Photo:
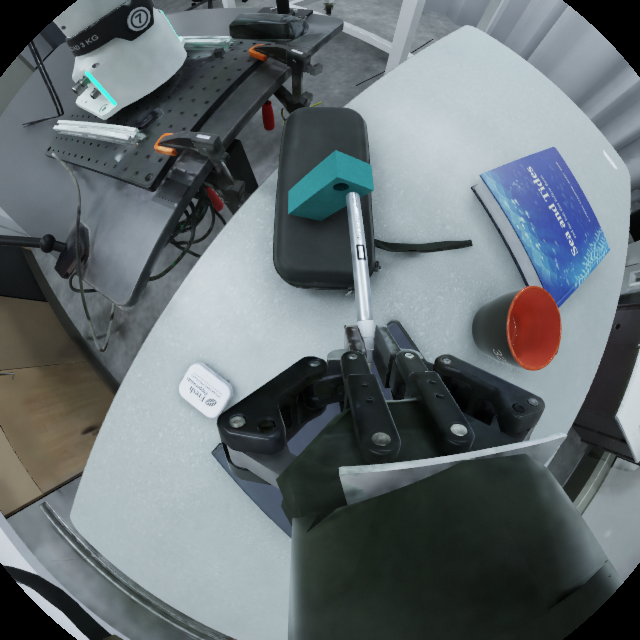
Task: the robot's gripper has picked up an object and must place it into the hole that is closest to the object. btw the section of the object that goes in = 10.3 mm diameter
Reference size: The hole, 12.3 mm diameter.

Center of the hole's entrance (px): (341, 187)
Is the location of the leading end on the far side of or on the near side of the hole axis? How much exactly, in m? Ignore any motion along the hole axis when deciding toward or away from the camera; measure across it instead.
Far side, 0.0042 m
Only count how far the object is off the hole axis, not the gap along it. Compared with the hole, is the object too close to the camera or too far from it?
Too far
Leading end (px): (352, 195)
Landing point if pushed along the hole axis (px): (351, 189)
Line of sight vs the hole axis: 60 deg
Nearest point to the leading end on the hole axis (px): (341, 193)
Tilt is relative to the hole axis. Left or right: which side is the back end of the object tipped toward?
Right
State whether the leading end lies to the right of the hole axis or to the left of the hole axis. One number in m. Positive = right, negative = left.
+0.0082
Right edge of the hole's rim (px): (349, 186)
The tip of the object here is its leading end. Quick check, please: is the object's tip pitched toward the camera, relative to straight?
No
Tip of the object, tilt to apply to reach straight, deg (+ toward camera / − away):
11°
